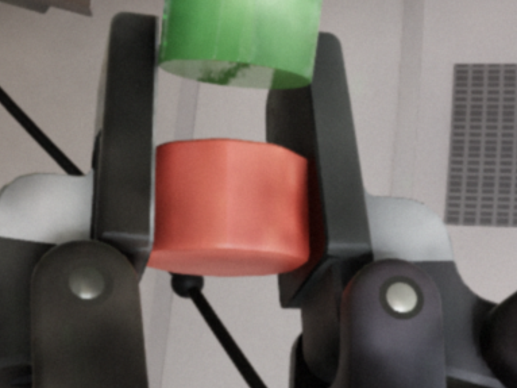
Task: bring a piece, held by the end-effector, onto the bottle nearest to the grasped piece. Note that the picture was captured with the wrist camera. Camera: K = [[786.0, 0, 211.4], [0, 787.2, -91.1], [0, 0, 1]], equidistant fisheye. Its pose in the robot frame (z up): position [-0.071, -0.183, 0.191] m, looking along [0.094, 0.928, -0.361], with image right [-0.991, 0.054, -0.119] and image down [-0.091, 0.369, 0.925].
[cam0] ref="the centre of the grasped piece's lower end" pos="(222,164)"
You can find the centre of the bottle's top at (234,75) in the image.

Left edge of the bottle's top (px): (156,66)
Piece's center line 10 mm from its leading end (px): (220,233)
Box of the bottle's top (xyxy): [157, 59, 311, 89]
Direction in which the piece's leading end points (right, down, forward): [0.03, -0.82, 0.58]
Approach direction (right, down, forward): [0.12, -0.93, 0.36]
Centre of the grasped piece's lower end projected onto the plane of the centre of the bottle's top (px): (231,85)
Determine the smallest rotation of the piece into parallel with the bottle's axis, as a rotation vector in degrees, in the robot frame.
[-14, 6, 0]
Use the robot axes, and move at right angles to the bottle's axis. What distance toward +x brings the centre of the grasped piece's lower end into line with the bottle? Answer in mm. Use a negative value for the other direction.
-1
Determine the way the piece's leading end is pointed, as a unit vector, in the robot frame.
[0.10, 0.24, -0.97]
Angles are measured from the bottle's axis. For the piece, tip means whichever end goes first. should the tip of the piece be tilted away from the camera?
no
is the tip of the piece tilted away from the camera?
yes
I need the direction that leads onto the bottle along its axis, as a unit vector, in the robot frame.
[0.00, 0.00, -1.00]
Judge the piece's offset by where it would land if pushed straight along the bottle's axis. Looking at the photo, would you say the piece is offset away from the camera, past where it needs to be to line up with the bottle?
Yes
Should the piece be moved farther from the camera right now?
No
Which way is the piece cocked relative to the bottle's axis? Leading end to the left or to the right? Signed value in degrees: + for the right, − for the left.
-5
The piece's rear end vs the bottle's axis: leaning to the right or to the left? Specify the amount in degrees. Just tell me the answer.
Right, 5 degrees
